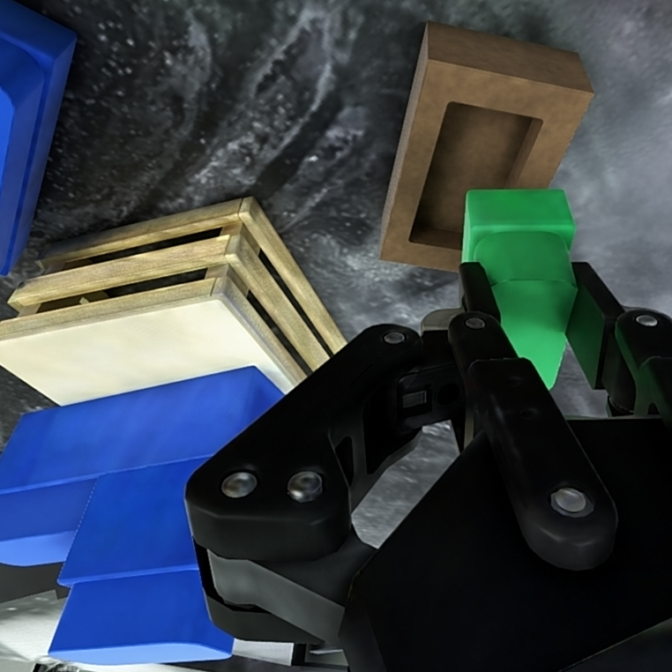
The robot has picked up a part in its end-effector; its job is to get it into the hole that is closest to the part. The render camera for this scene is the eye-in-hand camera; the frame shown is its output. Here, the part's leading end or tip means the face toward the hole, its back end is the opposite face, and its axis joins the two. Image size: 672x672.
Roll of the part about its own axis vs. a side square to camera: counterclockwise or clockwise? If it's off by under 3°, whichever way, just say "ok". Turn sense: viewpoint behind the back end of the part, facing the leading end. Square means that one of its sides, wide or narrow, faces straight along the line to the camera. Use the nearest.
Clockwise
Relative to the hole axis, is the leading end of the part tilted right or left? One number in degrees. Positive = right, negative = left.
-0.8
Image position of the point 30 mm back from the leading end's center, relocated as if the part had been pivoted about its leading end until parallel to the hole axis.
(515, 326)
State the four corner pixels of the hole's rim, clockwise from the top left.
(448, 100), (544, 119), (485, 254), (407, 242)
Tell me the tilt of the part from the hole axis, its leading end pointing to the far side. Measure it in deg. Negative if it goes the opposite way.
1.3
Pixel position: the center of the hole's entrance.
(469, 186)
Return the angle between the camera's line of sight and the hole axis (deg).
39.0°
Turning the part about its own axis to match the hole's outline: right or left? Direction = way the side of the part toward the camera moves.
Right
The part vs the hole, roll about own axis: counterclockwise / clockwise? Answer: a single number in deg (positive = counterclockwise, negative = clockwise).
12.6
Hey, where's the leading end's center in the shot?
(505, 259)
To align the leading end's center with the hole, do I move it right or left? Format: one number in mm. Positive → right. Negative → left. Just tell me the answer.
-9.8
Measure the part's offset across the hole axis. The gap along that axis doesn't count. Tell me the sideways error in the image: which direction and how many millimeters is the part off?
Right, 9.8 mm
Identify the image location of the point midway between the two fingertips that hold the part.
(521, 289)
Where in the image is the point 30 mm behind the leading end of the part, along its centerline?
(516, 324)
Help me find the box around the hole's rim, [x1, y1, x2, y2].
[407, 100, 544, 254]
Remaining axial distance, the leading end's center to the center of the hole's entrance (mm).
19.9 mm
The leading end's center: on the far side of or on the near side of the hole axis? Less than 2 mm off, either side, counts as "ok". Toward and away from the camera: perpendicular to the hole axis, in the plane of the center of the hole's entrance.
Far side
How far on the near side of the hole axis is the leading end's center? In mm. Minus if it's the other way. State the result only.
-19.1
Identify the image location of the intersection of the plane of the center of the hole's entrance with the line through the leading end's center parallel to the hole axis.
(500, 221)
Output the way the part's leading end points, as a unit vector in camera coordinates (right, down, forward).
[0.00, -0.71, 0.71]
